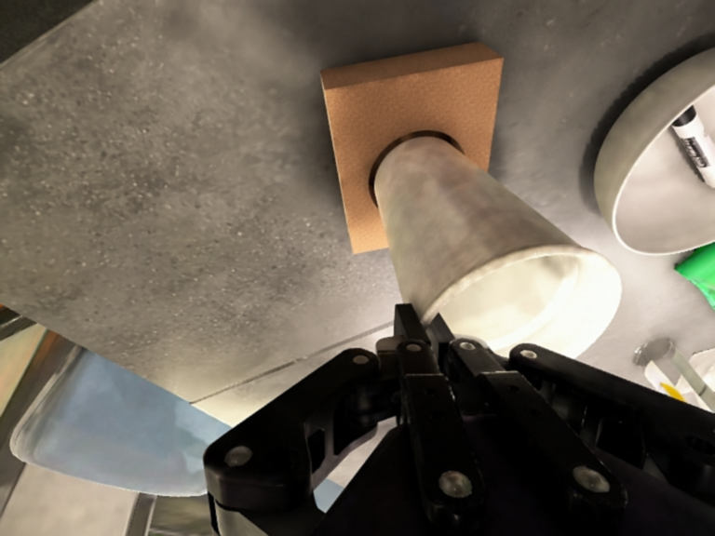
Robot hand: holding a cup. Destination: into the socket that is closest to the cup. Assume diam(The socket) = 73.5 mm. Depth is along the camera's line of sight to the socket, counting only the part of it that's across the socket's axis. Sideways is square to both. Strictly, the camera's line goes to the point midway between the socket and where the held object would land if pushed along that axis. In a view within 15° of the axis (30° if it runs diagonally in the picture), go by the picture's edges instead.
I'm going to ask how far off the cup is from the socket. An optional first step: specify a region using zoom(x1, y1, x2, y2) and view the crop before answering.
zoom(280, 120, 620, 460)
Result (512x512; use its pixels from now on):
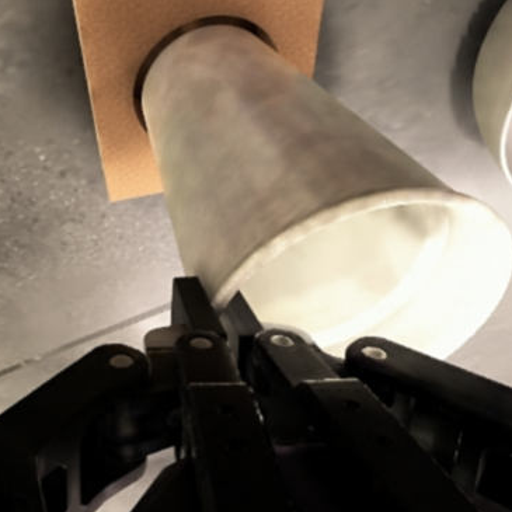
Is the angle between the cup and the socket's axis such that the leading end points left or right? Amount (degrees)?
3° left
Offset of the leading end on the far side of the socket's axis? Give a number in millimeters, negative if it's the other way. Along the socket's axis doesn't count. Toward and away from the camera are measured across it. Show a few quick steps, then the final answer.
Leading end at (207, 90), socket at (207, 89)
Gap along the axis ≈ 2.5 mm
Pushed straight in, it lands at (205, 87)
Its miss has a component of 1.8 px to the near side
Scale that way ≈ 1.7 px/mm
Offset = 1.8 / 1.7 = 1.1 mm
So: -1.1
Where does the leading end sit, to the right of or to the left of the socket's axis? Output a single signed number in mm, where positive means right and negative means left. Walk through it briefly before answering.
Leading end at (207, 90), socket at (207, 89)
Gap along the axis ≈ 2.5 mm
Pushed straight in, it lands at (205, 87)
Its miss has a component of 0.8 px left
Scale that way ≈ 2.12 px/mm
Offset = 0.8 / 2.12 = 0.4 mm
So: -0.4
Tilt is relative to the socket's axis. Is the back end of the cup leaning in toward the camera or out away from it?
toward
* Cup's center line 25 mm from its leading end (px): (223, 115)
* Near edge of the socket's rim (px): (176, 28)
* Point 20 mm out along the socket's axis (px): (218, 111)
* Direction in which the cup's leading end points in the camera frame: [-0.17, -0.63, 0.76]
